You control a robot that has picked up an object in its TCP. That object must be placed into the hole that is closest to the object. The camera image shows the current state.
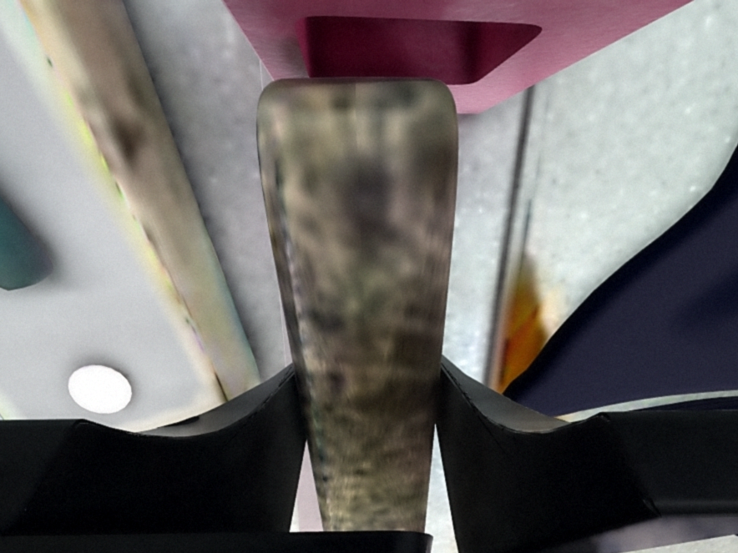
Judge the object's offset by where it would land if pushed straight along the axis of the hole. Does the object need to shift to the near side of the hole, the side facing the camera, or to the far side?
near
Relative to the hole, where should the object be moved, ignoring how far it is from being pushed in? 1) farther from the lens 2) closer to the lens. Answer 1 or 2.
2
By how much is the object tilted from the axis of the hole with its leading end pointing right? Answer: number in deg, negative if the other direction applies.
0
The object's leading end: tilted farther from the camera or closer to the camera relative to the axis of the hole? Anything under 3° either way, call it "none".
Closer
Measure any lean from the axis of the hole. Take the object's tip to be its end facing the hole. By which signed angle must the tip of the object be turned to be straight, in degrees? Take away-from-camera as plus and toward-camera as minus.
+9°
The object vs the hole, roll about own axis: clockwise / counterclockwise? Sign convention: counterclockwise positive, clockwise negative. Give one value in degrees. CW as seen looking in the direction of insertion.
7
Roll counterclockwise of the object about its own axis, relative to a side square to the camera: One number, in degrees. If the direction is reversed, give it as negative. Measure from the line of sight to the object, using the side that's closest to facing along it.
3
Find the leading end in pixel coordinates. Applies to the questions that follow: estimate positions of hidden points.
[359, 82]
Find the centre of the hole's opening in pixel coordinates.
[406, 59]
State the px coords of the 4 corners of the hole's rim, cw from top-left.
[290, 14], [553, 24], [473, 85], [310, 82]
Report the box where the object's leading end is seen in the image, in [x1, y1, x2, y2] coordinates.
[261, 73, 448, 88]
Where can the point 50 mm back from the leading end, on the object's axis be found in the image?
[366, 261]
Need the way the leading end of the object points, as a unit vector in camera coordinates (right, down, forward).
[-0.01, -0.86, -0.51]
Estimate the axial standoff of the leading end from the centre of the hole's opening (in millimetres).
4.5 mm
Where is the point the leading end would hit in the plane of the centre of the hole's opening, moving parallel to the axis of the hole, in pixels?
[358, 61]
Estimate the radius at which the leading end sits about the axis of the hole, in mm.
12.4 mm
